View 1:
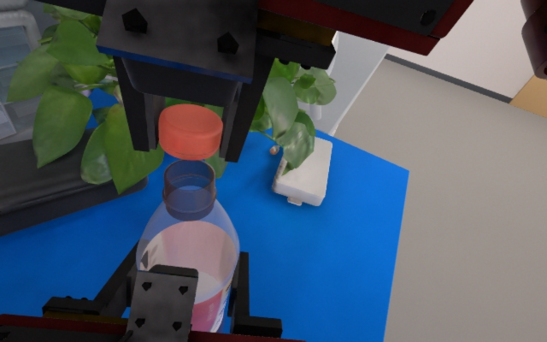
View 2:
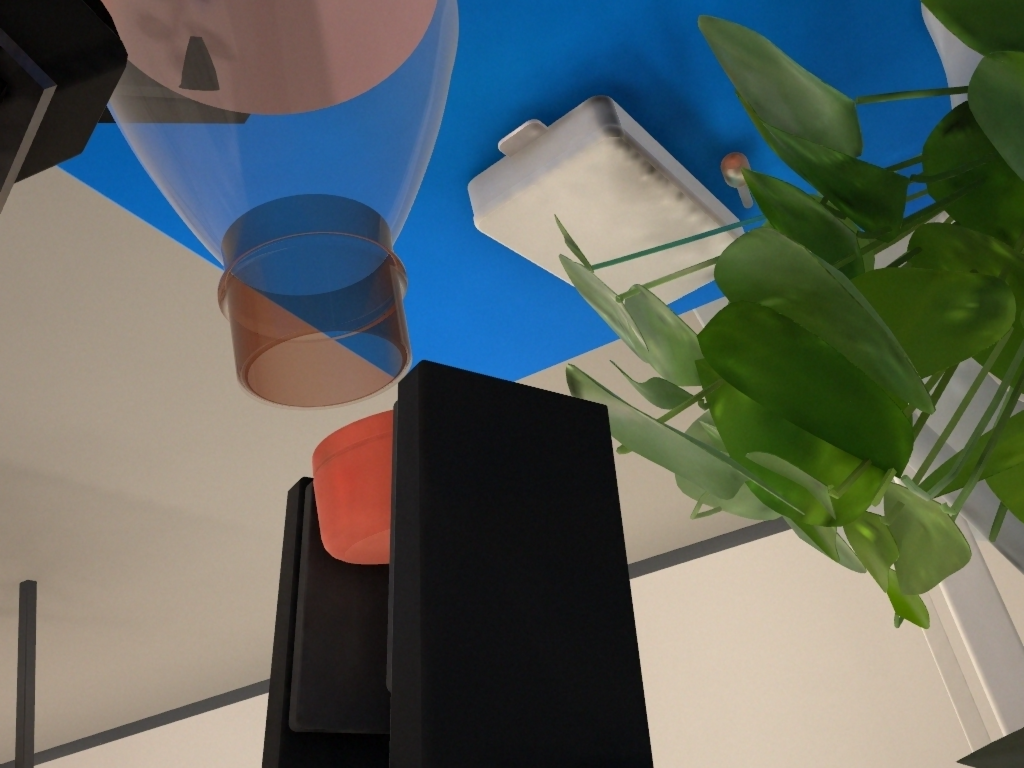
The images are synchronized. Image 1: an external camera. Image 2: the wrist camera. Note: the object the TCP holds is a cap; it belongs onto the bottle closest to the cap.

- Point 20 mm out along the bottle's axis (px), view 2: (344, 499)
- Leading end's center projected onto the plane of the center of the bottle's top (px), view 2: (400, 373)
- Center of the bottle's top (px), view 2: (326, 371)
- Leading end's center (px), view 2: (413, 440)

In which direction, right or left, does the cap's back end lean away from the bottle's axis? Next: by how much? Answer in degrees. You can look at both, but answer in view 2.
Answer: 1° right
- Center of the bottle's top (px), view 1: (190, 174)

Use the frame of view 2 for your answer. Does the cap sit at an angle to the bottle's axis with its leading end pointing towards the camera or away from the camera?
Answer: Towards
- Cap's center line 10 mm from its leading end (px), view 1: (191, 126)

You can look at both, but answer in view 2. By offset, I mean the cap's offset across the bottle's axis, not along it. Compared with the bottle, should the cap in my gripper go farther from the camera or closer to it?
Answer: It should go closer to the camera.

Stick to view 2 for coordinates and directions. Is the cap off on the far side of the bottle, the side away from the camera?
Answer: Yes
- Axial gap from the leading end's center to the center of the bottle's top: 11.3 mm
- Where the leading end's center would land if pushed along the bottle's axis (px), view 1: (190, 159)
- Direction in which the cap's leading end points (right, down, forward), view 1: [-0.26, 0.75, 0.61]
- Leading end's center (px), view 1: (190, 142)
